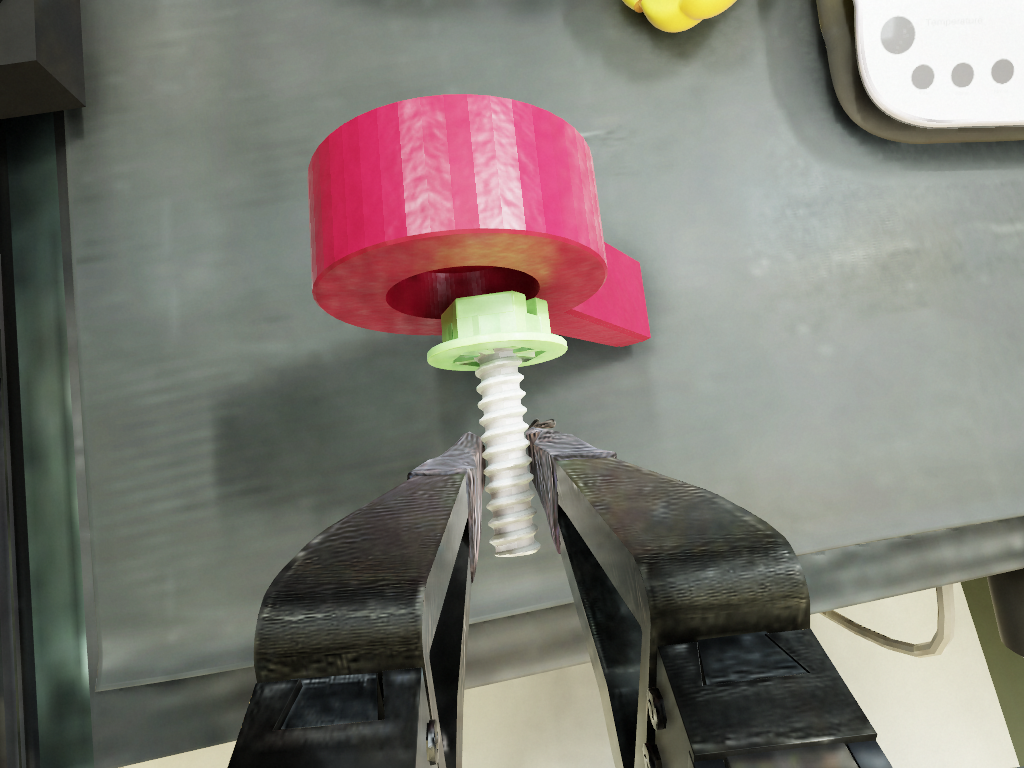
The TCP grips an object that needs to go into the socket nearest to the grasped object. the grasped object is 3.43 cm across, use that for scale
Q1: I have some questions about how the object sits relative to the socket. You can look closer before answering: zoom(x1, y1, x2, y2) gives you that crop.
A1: zoom(220, 120, 710, 610)
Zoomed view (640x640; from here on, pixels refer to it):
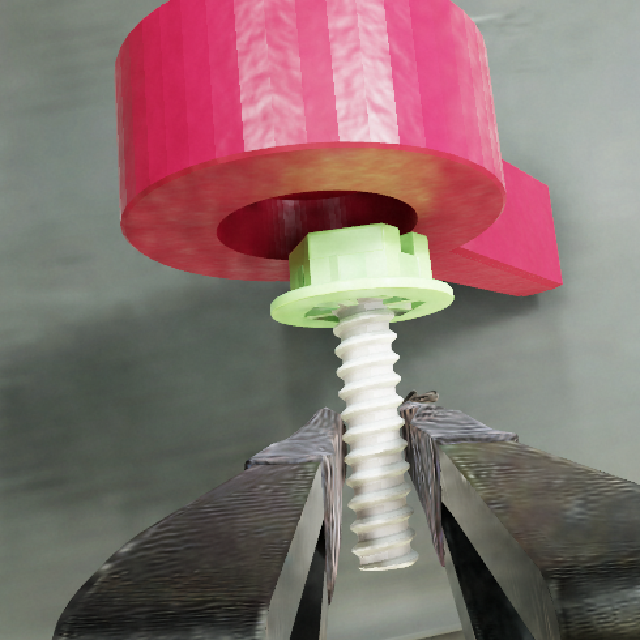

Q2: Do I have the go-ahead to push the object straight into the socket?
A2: No. Shift the object 0.0069 m left and 0.0028 m toward the camera. Then push it straight in.

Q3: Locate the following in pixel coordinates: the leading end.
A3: (356, 244)

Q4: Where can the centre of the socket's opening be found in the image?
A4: (318, 229)

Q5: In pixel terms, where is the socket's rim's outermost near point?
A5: (312, 191)

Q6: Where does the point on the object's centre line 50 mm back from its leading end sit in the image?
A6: (381, 511)

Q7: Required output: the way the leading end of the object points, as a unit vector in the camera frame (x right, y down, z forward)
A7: [-0.09, -0.98, 0.15]

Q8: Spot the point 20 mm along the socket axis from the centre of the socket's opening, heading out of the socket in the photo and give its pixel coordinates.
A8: (327, 333)

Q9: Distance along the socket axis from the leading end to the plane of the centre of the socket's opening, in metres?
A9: 0.0027 m

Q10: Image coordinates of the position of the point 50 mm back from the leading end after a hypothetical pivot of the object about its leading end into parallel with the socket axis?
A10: (383, 511)

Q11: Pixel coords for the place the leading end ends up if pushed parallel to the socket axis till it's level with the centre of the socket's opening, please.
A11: (355, 231)

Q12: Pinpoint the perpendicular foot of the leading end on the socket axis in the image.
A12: (319, 243)
